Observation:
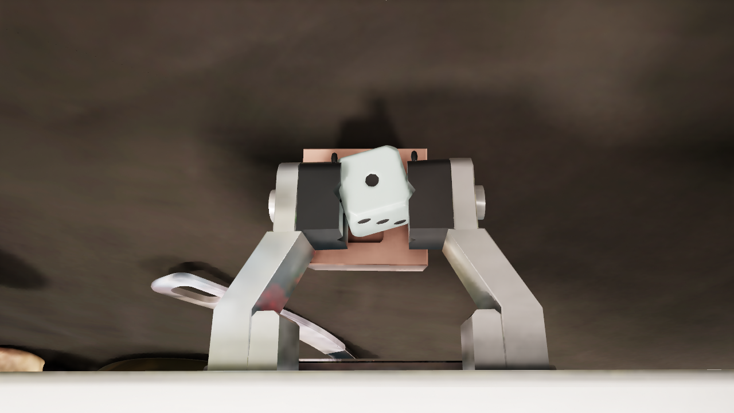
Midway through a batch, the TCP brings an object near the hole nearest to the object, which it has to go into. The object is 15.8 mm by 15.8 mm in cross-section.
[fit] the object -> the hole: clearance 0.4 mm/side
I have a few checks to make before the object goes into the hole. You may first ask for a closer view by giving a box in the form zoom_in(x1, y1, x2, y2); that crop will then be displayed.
zoom_in(260, 110, 470, 320)
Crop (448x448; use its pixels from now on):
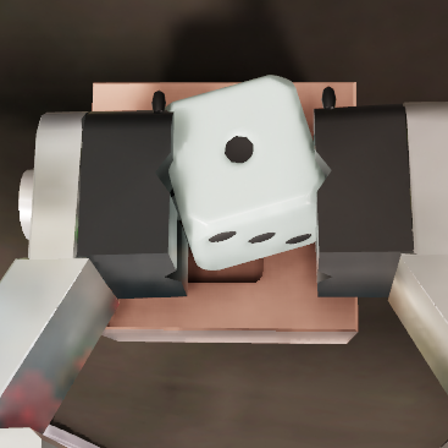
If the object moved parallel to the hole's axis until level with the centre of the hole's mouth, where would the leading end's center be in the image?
(249, 210)
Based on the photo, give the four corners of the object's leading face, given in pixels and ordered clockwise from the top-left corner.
(167, 158), (291, 123), (329, 241), (200, 278)
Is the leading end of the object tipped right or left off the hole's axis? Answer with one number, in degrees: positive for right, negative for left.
1
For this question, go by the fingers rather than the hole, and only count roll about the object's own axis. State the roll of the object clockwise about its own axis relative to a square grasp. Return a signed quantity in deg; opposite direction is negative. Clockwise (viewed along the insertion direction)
-15
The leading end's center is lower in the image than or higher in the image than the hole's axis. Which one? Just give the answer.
Higher
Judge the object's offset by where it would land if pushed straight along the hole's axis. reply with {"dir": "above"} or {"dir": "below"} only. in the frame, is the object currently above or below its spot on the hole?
{"dir": "above"}
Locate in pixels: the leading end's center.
(247, 199)
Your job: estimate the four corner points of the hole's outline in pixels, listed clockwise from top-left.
(135, 153), (264, 153), (262, 283), (131, 282)
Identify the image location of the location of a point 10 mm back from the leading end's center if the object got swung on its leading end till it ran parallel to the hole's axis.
(243, 182)
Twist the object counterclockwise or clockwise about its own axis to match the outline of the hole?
Clockwise
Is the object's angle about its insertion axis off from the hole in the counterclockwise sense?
Yes.
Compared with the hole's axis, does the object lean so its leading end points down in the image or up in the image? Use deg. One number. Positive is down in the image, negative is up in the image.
9
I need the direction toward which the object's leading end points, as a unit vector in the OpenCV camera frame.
[0.07, 0.33, 0.94]
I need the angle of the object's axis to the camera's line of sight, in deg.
20
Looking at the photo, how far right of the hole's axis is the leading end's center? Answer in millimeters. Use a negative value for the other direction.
7
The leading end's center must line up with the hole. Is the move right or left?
Left
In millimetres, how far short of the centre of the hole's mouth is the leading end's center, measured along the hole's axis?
Can't tell exactly when looking along the axis: roughly 0 to 14 mm. A look from the side would settle it.
